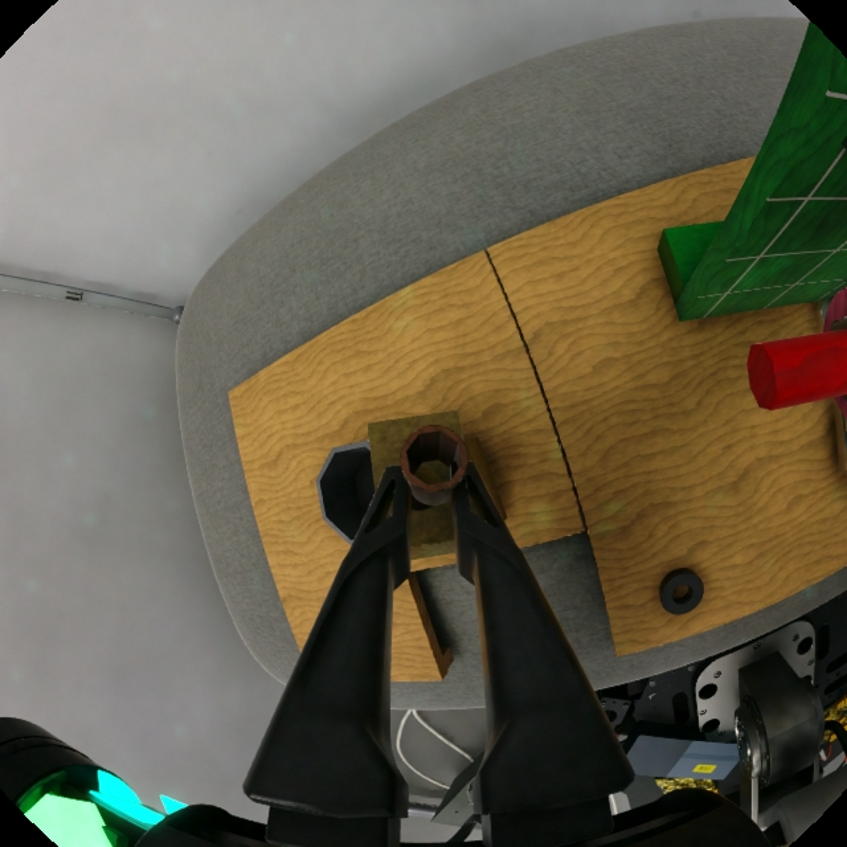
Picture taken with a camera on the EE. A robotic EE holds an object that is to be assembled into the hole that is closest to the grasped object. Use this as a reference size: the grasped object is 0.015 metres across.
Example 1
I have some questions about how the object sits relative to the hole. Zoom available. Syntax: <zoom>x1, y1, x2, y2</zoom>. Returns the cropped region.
<zoom>330, 390, 540, 600</zoom>
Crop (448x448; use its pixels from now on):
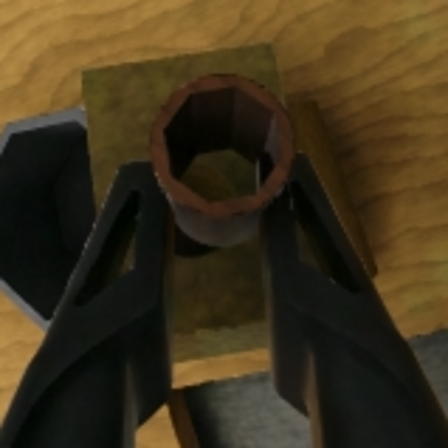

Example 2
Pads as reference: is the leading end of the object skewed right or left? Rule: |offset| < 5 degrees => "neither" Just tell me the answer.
neither

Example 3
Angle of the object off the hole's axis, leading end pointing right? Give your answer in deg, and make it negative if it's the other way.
1

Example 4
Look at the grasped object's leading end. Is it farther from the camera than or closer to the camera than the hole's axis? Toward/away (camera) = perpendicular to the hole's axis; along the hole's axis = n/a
closer

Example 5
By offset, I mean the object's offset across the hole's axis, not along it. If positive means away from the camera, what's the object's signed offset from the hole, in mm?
-5.4 mm

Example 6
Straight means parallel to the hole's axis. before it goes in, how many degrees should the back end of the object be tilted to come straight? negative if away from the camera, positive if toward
-12°

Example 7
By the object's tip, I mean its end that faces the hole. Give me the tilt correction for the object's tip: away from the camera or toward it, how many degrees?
Toward the camera, 12°

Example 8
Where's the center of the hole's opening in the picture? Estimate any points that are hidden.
(189, 209)

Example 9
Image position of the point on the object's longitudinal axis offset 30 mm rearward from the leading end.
(222, 143)

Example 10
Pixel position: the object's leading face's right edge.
(275, 190)

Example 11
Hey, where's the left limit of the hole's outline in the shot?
(138, 210)

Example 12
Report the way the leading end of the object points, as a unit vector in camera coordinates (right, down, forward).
[0.02, 0.31, 0.95]

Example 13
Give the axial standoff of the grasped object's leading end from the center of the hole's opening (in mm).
21.1 mm

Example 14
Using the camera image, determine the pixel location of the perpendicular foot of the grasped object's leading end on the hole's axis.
(185, 157)

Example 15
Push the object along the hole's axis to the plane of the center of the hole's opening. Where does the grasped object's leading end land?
(219, 239)
